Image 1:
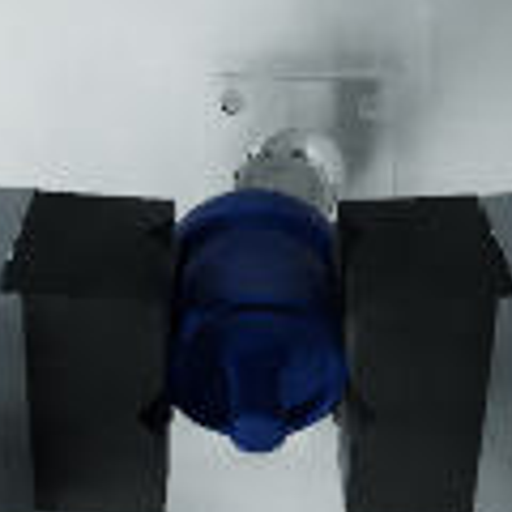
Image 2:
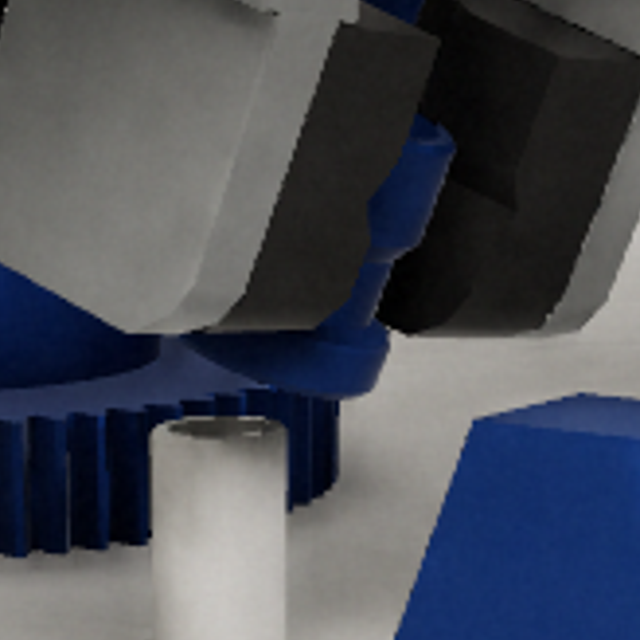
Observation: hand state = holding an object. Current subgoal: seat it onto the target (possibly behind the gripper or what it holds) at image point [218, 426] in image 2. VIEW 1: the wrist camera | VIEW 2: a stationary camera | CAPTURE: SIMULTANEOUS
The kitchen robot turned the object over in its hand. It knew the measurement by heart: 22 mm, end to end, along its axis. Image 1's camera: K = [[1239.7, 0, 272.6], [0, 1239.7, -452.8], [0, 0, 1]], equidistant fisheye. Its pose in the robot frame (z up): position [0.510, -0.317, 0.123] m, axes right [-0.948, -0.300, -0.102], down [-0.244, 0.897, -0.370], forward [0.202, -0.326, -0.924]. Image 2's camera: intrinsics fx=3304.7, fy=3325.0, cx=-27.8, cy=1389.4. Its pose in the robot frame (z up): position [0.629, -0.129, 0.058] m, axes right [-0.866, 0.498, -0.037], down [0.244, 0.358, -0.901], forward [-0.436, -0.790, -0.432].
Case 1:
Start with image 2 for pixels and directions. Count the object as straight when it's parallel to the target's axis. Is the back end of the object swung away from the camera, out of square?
No

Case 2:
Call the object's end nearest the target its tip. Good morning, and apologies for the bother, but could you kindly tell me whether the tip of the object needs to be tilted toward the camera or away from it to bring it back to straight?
Toward

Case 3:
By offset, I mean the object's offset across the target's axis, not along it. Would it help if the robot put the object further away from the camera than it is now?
Yes

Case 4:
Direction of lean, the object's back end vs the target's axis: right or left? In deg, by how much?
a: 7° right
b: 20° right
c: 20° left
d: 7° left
b
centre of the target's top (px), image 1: (283, 192)
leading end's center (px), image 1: (254, 262)
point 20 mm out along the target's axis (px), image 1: (252, 234)
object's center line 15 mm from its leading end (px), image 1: (256, 375)
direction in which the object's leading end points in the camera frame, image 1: [-0.02, 0.03, 1.00]
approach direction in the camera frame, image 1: [0.10, 0.37, 0.92]
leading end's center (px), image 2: (264, 352)
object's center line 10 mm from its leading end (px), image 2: (324, 184)
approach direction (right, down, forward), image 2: [0.04, 0.90, 0.43]
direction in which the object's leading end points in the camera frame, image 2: [-0.30, 0.79, 0.54]
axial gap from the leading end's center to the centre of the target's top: 4.9 mm
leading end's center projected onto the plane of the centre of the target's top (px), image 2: (264, 438)
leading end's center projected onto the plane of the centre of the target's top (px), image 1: (261, 251)
